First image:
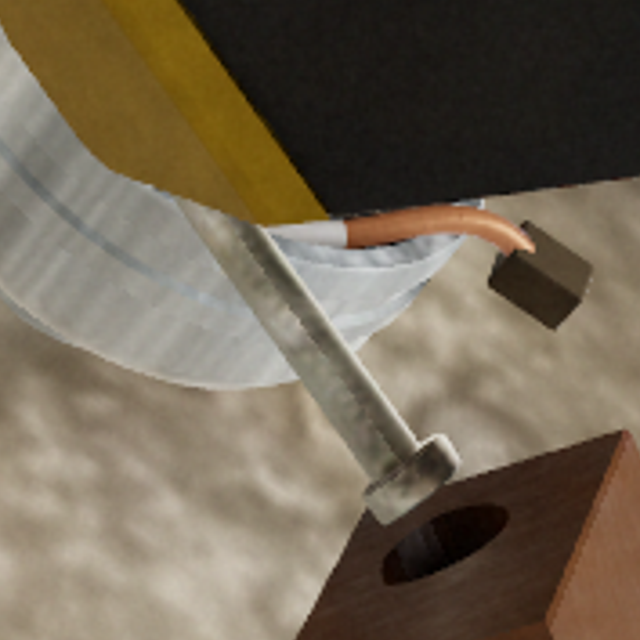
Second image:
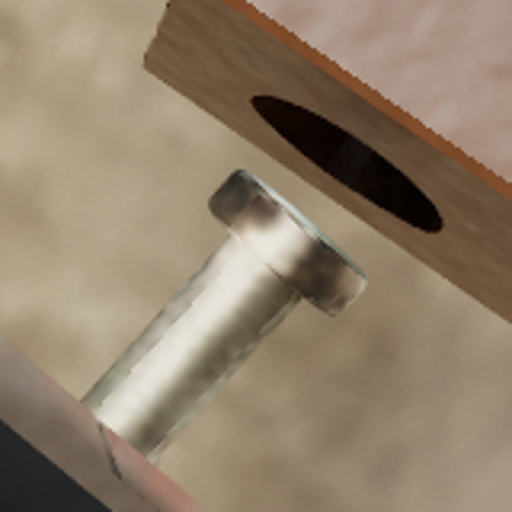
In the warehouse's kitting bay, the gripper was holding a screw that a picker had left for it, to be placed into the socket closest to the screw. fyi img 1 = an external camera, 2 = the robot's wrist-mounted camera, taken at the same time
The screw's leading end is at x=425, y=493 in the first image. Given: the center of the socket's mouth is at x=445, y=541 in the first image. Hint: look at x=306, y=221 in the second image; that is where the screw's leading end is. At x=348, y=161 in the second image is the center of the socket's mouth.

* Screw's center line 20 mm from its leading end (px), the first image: x=269, y=276
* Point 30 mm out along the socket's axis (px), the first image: x=287, y=186
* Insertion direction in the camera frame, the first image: [0.36, 0.87, 0.34]
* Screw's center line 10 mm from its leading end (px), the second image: x=184, y=357
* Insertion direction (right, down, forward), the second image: [0.58, -0.81, 0.10]
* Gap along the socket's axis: 4.1 mm
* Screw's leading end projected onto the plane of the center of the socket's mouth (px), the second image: x=349, y=161
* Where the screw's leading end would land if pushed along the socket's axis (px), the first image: x=446, y=541
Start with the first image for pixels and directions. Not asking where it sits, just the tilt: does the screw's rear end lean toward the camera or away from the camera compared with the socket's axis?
Away
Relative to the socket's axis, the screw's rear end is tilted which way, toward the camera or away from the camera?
Away
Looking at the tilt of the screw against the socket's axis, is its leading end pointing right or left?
Right
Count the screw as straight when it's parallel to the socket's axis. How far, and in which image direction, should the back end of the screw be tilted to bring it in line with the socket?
12° to the right
